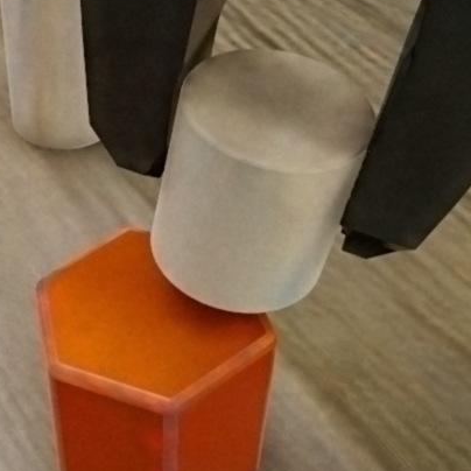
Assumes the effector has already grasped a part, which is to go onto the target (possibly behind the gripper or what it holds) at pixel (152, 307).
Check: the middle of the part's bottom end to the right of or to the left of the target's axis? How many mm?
right, 13.4 mm

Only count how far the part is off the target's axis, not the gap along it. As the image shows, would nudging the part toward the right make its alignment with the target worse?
Yes

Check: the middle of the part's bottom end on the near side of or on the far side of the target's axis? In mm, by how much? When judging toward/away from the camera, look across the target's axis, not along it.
far side, 7.9 mm

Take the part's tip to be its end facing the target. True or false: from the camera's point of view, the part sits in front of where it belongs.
False

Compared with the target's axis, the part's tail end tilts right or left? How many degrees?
right, 8 degrees

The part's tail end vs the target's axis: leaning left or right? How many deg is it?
right, 8 degrees

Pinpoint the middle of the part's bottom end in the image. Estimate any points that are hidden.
[235, 250]

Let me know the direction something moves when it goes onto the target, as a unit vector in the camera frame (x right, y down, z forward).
[0.04, 0.67, 0.74]

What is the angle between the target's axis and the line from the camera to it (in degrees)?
42 degrees

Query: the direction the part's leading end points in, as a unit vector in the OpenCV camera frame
[-0.09, 0.66, 0.75]

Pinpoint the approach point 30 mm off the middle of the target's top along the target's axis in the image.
[153, 168]

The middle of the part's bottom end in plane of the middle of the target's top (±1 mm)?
no

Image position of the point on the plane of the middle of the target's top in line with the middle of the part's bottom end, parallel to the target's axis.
[233, 277]

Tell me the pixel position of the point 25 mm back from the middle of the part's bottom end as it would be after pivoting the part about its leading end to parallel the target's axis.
[246, 129]

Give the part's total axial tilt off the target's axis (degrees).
8 degrees
